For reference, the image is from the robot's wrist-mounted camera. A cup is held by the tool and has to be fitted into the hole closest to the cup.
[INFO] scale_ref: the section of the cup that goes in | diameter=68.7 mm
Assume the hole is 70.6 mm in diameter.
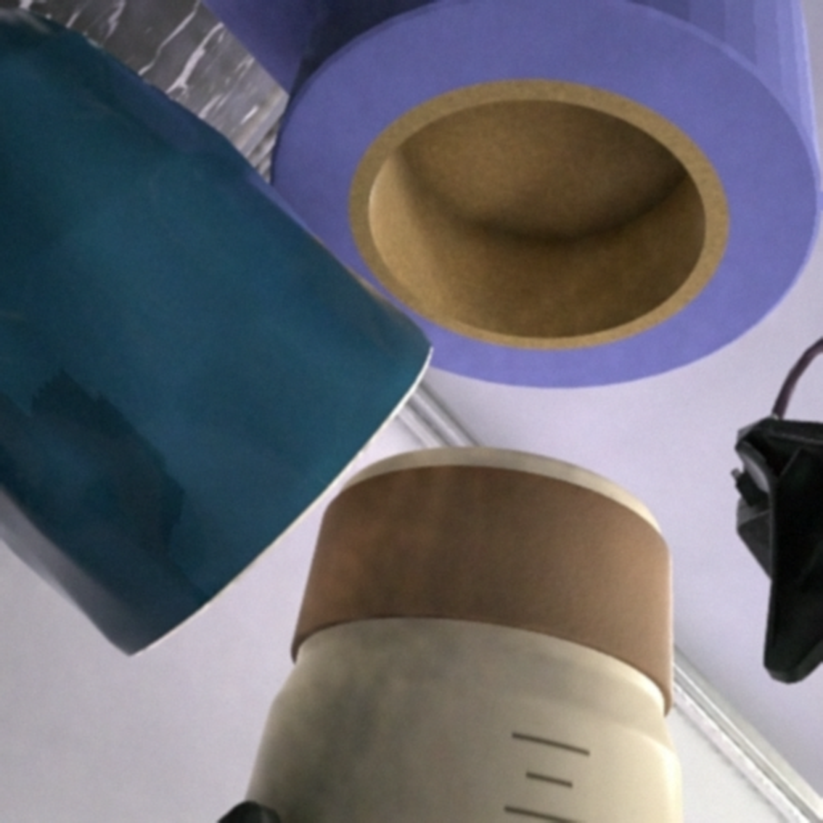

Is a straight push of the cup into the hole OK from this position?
Not yet. Move the cup 21.4 mm toward the viewer. Then push it straight in.

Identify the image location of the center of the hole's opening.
(532, 235)

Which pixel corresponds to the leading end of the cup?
(495, 525)

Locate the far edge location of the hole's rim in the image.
(520, 337)

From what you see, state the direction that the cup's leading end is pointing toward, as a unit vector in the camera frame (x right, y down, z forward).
[0.15, -0.84, 0.53]

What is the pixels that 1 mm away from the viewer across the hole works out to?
3.3

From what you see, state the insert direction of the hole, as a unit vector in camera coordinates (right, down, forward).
[0.15, -0.83, 0.54]

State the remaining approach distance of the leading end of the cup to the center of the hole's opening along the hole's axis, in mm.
58.5 mm

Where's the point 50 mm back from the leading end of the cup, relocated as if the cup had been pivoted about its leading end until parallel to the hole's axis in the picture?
(464, 785)

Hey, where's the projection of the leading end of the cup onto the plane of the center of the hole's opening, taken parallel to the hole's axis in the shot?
(523, 300)

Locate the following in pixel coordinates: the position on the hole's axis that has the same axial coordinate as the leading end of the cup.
(504, 472)
